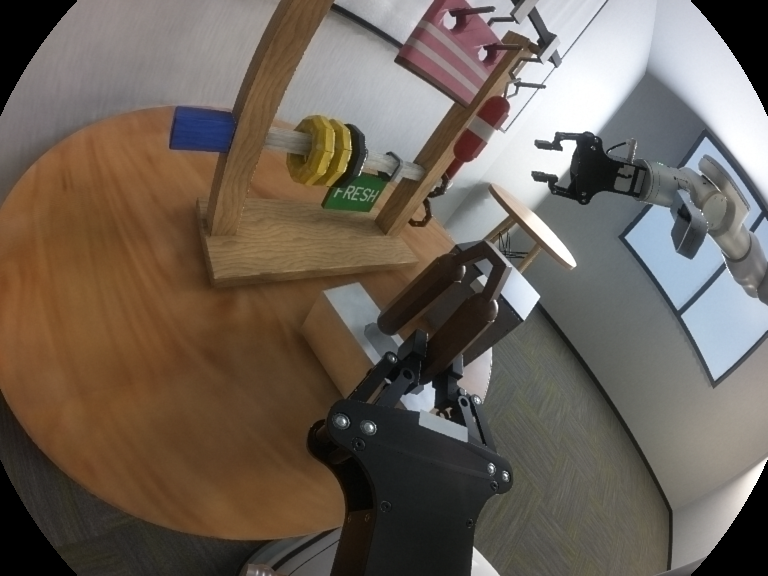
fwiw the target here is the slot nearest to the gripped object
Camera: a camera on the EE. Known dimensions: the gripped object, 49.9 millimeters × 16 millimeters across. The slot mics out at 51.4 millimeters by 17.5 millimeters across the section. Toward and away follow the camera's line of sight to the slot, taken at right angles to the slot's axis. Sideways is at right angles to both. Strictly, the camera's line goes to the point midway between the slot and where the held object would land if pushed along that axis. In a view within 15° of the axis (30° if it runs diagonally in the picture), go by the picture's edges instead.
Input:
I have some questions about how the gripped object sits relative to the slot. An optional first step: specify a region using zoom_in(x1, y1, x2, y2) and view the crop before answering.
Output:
zoom_in(290, 210, 540, 460)
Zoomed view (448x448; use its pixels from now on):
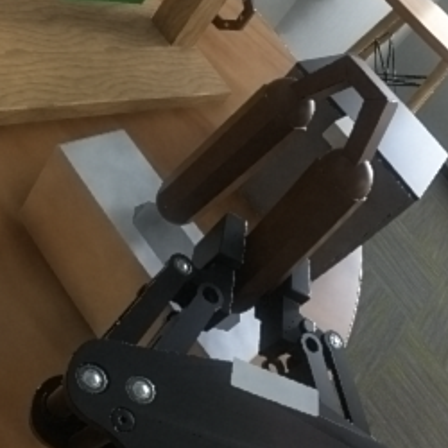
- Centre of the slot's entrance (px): x=186, y=264
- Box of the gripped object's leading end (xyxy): [155, 204, 230, 313]
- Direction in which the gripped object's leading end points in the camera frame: [-0.55, 0.67, 0.50]
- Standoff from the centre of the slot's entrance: 4 mm
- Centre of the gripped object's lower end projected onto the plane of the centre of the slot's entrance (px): x=186, y=263
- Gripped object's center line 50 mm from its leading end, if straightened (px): x=290, y=162
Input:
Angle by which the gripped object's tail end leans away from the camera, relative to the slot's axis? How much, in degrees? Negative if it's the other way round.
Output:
6
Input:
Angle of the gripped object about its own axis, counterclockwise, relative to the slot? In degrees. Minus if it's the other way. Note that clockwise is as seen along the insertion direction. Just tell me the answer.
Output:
-9
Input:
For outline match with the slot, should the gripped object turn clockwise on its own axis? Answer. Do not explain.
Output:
No
